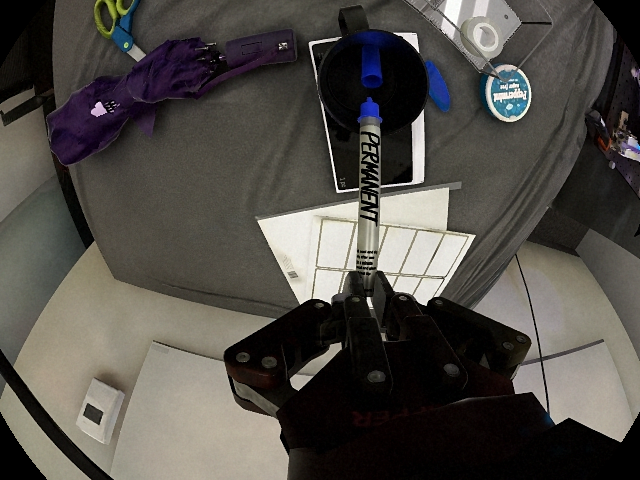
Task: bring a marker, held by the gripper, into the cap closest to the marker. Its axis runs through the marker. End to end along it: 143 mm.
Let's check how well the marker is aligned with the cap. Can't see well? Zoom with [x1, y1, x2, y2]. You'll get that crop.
[300, 50, 430, 180]
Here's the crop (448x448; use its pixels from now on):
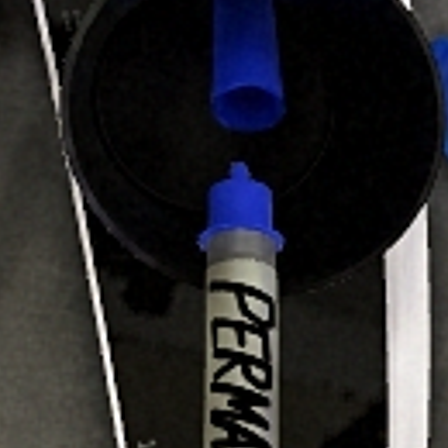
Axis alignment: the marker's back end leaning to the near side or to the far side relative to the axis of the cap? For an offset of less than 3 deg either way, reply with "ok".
far side
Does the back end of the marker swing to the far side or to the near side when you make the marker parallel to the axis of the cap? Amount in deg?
10.8 deg to the near side
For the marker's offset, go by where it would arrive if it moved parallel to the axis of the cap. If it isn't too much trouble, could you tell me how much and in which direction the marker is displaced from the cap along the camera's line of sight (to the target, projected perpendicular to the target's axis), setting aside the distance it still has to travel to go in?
10.1 mm toward the camera
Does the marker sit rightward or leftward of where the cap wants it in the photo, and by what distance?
Leftward, 2.4 mm
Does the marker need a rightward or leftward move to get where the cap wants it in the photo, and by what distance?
Rightward, 2.4 mm
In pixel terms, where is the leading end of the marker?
(239, 163)
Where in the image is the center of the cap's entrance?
(248, 107)
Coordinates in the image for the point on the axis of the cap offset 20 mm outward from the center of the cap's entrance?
(250, 166)
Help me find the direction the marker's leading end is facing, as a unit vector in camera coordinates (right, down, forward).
[0.04, -1.00, -0.04]
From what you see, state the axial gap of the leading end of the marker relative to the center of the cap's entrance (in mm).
28.2
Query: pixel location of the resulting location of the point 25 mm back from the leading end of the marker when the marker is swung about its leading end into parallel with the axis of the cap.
(240, 253)
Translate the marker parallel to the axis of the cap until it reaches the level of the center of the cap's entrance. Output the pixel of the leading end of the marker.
(236, 78)
